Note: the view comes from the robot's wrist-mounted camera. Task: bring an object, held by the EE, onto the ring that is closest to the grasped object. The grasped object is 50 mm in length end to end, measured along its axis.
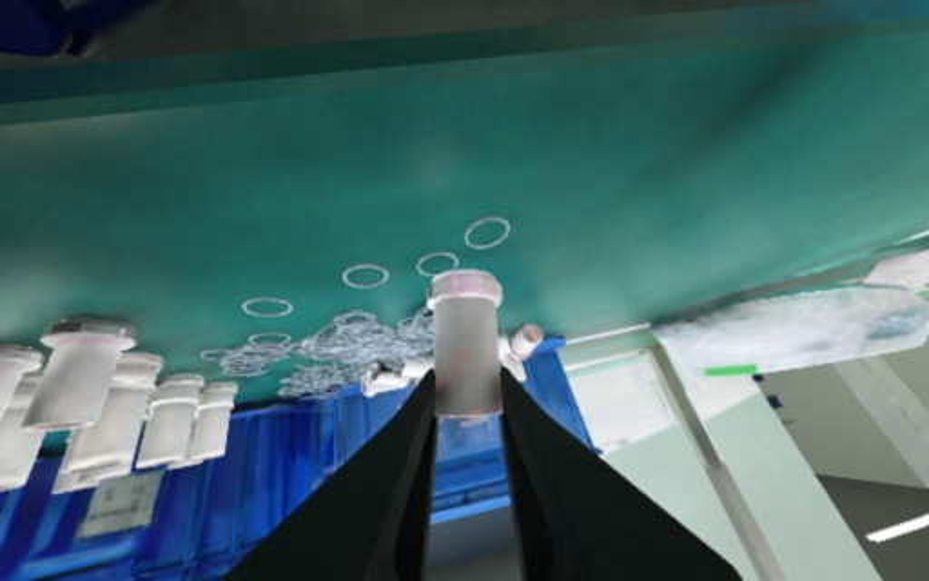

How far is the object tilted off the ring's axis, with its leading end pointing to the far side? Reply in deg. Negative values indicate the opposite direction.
-5

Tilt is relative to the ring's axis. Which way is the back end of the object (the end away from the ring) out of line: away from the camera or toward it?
Away from the camera

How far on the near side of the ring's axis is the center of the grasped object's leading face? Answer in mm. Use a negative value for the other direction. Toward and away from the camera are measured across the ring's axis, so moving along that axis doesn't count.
18

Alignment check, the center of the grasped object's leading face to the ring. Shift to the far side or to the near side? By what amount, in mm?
Far side, 18 mm

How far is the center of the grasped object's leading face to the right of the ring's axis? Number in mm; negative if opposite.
-16

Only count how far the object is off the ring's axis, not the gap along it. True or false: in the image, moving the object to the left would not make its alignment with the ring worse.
False

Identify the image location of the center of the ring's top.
(487, 234)

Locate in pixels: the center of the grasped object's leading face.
(463, 281)

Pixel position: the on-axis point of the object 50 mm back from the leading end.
(468, 412)

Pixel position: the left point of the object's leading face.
(432, 284)

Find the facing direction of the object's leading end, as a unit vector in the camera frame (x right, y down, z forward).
[-0.04, -0.95, 0.32]

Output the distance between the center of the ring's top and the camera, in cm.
14.7 cm

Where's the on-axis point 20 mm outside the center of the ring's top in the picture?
(497, 267)

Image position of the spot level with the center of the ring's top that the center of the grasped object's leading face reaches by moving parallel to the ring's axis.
(449, 222)

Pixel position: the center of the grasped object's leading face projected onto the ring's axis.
(503, 288)

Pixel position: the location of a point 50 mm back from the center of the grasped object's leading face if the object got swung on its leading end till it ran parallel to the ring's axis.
(494, 409)
